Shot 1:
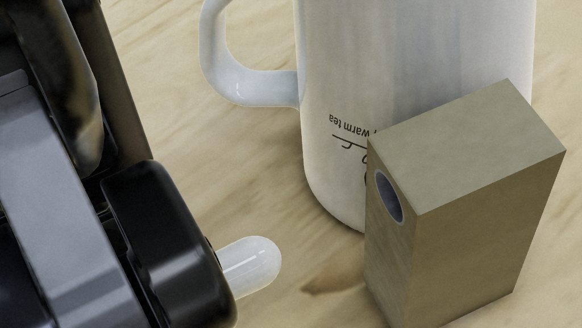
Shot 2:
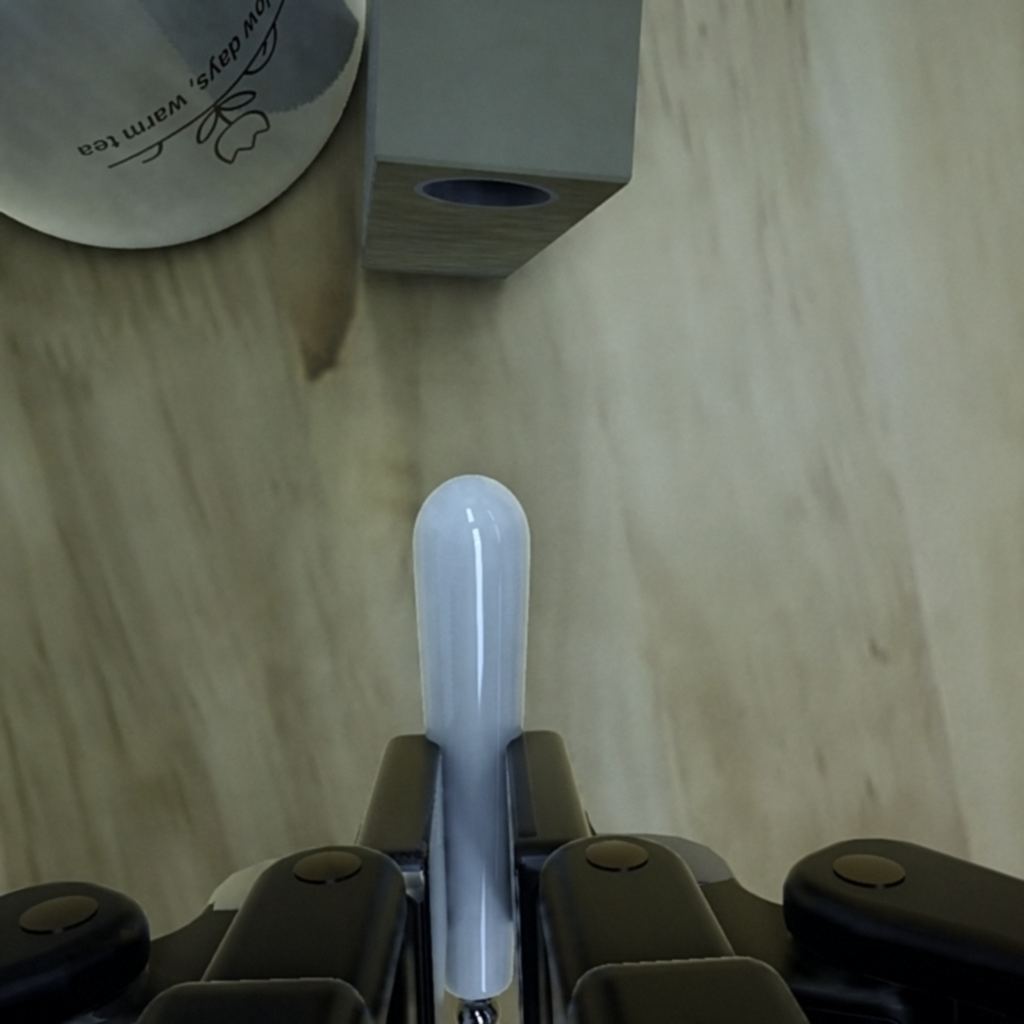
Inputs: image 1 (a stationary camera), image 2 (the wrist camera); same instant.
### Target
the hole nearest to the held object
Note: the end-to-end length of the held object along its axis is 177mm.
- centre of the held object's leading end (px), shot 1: [278, 250]
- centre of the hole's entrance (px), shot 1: [389, 197]
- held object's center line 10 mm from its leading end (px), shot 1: [243, 267]
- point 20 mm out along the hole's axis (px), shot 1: [319, 227]
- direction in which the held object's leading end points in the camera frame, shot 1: [0.89, -0.39, 0.26]
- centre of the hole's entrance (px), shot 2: [486, 193]
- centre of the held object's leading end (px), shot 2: [471, 475]
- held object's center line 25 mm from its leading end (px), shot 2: [473, 688]
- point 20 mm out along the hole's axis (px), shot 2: [478, 375]
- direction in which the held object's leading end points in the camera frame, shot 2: [-0.01, -1.00, -0.05]
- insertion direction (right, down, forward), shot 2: [0.05, -0.99, -0.10]
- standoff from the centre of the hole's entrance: 31 mm
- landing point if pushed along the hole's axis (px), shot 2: [483, 198]
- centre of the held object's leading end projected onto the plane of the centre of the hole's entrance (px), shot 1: [388, 202]
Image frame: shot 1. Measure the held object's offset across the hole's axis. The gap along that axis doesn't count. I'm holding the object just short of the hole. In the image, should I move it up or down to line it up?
up
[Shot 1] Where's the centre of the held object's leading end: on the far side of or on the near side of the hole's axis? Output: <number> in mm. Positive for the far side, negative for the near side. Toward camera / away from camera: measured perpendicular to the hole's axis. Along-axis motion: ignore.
2
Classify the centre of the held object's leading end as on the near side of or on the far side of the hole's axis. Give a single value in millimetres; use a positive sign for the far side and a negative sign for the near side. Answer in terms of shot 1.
2
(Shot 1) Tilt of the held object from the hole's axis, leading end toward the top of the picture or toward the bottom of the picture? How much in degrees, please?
1° up
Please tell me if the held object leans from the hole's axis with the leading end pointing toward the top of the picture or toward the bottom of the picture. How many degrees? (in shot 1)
1° up
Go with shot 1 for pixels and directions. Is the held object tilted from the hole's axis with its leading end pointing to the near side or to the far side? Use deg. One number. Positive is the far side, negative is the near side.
4
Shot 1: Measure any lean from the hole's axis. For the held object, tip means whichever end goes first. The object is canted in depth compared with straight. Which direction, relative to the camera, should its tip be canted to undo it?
Toward the camera
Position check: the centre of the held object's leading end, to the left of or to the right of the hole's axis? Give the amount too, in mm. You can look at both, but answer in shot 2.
0 mm
